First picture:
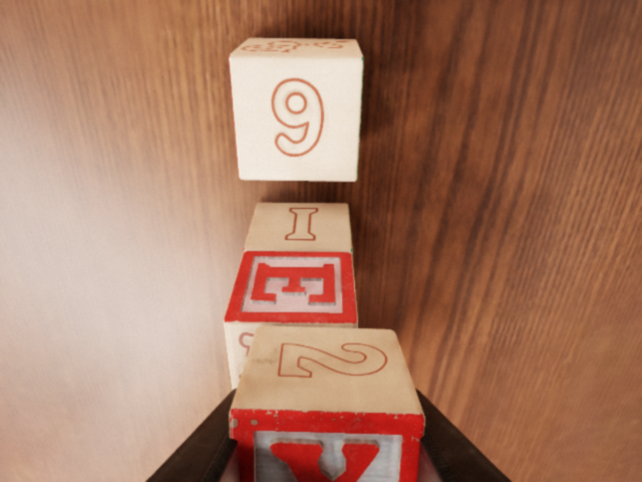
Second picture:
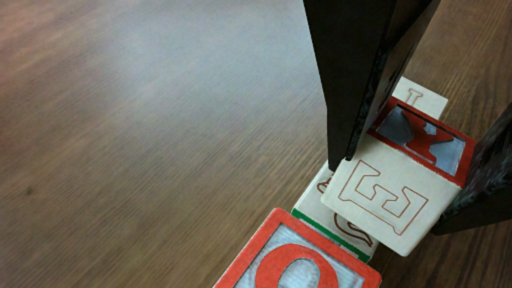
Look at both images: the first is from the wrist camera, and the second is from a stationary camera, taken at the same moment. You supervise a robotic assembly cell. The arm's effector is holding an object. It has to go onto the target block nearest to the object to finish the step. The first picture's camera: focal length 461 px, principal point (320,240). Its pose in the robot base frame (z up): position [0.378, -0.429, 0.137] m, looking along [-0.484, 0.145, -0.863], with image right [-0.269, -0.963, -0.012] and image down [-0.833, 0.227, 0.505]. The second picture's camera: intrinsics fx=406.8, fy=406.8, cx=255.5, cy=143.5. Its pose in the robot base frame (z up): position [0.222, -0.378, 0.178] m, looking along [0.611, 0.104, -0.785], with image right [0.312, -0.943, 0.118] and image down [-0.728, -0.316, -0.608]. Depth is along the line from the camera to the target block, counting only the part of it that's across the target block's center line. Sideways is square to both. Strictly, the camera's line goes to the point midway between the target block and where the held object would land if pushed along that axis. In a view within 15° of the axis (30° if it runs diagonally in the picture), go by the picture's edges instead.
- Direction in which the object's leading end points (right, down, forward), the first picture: [0.00, -0.25, 0.97]
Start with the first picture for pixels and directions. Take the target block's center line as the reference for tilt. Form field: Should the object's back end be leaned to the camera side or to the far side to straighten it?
The back end should be leaned 16° to the far side.
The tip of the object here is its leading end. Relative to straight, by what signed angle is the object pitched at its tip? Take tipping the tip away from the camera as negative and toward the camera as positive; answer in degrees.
-16°
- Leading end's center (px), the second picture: (375,204)
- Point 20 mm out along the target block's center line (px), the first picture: (285,450)
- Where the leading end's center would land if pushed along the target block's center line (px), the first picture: (323,372)
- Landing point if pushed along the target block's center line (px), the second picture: (370,211)
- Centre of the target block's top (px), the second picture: (350,199)
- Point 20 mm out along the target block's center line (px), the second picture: (370,167)
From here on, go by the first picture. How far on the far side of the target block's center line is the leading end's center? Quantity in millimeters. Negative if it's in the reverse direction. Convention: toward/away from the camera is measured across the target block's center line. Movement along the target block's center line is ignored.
-1
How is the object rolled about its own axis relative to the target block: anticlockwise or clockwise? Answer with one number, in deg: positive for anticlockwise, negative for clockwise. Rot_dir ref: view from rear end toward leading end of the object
-1
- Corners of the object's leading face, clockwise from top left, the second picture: (351,160), (427,206), (405,259), (318,202)
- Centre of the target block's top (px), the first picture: (291,372)
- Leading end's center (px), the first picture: (323,388)
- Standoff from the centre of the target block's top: 5 mm
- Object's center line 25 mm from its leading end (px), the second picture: (413,148)
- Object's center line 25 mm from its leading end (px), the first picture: (324,470)
